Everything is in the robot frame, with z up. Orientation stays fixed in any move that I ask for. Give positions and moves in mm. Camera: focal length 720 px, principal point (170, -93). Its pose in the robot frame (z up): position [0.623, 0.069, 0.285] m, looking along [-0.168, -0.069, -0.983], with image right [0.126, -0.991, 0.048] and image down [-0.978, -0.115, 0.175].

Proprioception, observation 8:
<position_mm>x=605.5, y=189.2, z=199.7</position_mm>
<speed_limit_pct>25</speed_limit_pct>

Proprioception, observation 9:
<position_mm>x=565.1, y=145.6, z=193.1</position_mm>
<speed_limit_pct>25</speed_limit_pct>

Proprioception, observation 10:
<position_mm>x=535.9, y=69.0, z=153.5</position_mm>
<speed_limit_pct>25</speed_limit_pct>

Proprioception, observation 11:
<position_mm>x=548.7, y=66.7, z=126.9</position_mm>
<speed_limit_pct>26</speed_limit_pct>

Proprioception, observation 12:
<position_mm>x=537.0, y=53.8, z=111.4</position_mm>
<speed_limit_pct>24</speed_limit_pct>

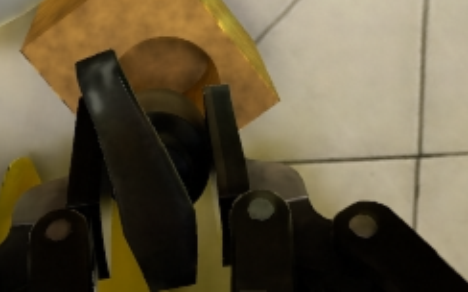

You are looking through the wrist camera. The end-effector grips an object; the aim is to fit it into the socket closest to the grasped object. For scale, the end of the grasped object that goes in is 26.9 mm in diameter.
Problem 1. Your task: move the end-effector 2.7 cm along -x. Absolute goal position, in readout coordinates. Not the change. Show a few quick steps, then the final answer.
Now at x=537.0, y=53.8, z=111.4
Move by x=-27.0, y=0.0, z=0.0
x: 537.0 - 27.0 = 510.0
y: 53.8 + 0.0 = 53.8
z: 111.4 + 0.0 = 111.4
Final answer: x=510.0, y=53.8, z=111.4
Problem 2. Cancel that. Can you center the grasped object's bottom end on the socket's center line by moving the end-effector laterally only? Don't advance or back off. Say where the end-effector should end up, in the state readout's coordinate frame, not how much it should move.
x=543.1, y=52.0, z=111.4
